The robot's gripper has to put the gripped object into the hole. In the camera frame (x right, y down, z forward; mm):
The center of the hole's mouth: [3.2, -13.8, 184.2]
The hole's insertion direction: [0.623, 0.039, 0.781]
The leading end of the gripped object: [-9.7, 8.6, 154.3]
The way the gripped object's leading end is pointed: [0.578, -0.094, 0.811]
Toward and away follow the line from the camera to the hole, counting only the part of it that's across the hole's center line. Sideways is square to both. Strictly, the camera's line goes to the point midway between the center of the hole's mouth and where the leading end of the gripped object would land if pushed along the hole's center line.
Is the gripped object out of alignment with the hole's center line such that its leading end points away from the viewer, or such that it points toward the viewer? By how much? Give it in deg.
away, 4°
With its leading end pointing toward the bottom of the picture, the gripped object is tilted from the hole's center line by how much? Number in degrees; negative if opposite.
-7
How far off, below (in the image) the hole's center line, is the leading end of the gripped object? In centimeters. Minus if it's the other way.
2.3
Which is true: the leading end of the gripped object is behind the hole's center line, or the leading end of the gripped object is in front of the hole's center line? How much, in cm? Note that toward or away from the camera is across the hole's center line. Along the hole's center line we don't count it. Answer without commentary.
in front, 1.0 cm
